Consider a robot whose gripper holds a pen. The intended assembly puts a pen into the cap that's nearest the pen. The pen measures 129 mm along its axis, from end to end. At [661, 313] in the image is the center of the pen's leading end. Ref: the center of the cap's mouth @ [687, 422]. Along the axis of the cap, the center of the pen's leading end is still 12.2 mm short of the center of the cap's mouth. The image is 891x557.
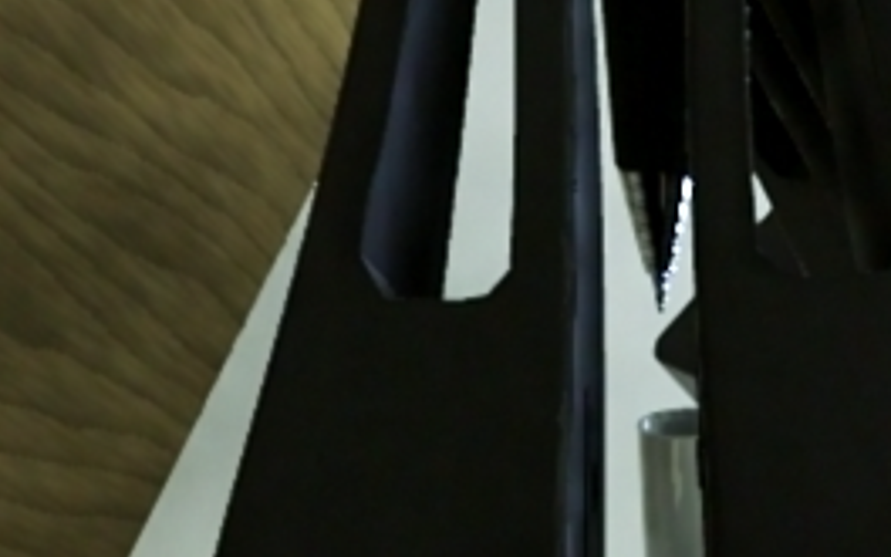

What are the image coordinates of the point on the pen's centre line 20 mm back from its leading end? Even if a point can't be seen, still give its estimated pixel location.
[650, 67]
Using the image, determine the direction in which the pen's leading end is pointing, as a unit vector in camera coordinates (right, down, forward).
[0.03, 0.91, 0.42]
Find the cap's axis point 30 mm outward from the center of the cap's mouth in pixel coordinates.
[673, 80]
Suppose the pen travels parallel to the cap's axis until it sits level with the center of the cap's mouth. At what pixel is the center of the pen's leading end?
[667, 455]
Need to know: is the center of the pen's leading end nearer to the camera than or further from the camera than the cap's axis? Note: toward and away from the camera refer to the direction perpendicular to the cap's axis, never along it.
nearer
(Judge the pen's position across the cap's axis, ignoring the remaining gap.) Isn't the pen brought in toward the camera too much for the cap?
Yes
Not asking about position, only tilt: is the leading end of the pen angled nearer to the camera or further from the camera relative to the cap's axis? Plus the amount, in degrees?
further, 9 degrees
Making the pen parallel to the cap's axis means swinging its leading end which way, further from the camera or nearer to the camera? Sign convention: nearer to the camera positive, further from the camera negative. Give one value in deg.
9
